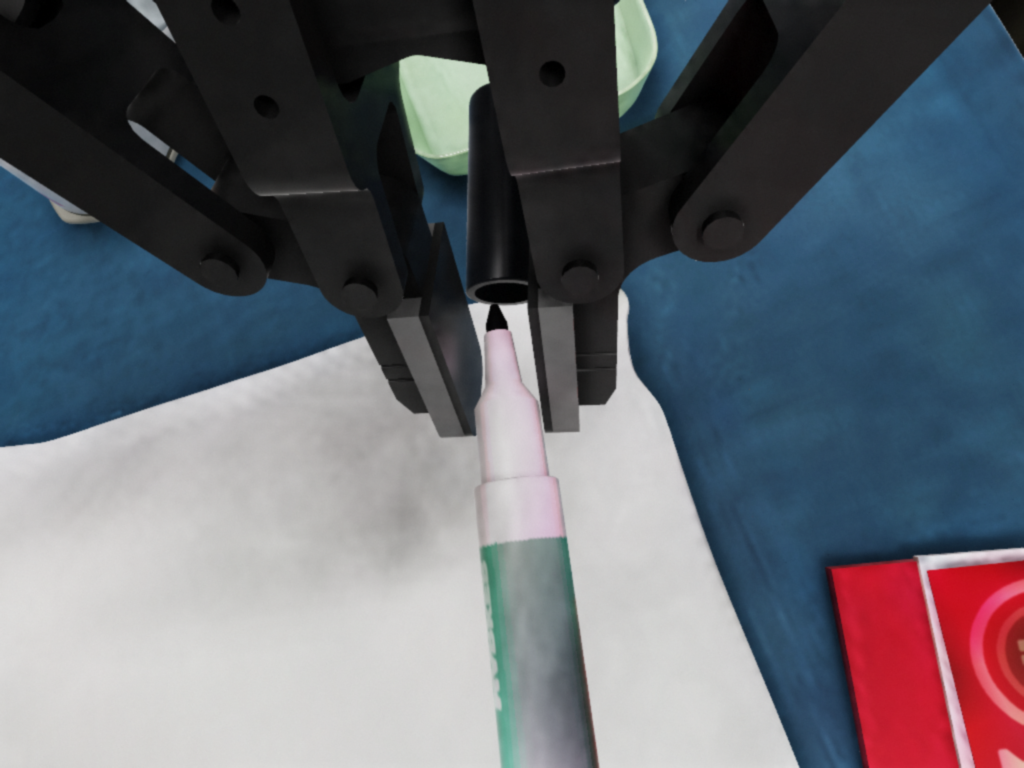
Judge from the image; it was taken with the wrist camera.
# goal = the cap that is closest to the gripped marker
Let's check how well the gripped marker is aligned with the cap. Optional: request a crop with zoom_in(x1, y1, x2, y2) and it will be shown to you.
zoom_in(370, 210, 650, 490)
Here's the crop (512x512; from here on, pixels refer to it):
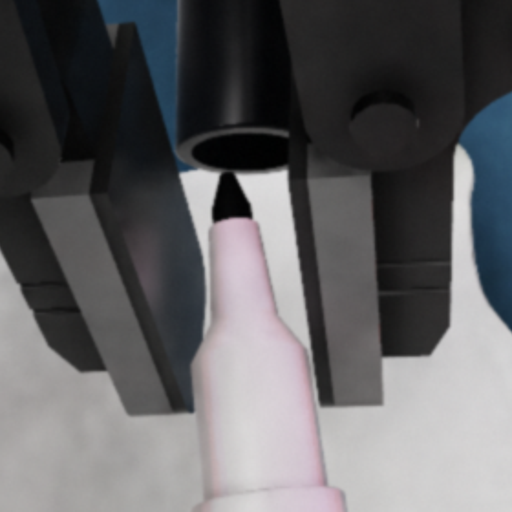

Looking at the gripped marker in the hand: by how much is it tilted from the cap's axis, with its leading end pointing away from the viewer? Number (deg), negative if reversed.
+7

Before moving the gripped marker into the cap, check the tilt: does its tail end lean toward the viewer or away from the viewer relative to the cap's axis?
Toward

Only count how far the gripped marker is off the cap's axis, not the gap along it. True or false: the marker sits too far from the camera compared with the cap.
False

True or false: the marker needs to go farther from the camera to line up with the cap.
True

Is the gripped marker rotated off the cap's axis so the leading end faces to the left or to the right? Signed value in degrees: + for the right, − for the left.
-6

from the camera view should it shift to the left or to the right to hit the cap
to the right

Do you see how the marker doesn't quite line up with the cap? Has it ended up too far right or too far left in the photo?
It's ended up too far left.
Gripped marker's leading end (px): (227,175)
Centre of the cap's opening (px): (247,152)
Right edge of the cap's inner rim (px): (304,151)
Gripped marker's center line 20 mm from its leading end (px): (249,359)
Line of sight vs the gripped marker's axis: 65°
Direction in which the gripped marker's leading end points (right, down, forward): [-0.12, -0.94, 0.31]
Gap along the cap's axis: 4 mm
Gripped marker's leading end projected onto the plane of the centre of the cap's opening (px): (226,133)
